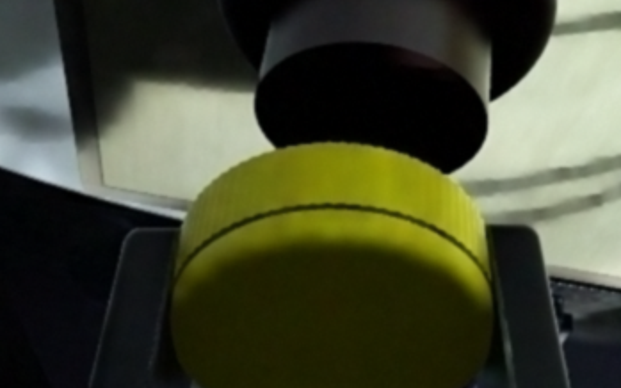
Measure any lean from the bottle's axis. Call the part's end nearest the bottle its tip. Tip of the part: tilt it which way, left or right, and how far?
5° to the right

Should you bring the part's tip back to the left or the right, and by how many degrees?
The right, 5°

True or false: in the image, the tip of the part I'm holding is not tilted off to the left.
False

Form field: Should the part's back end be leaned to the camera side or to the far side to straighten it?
The back end should be leaned 12° to the far side.

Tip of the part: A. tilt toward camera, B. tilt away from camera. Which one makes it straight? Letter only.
A

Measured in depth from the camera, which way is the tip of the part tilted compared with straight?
Away from the camera

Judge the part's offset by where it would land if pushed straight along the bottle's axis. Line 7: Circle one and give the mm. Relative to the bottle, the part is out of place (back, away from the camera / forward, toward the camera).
Back, away from the camera, 6 mm

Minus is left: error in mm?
-2 mm

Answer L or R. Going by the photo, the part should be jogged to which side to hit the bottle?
R

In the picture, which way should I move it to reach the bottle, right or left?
right
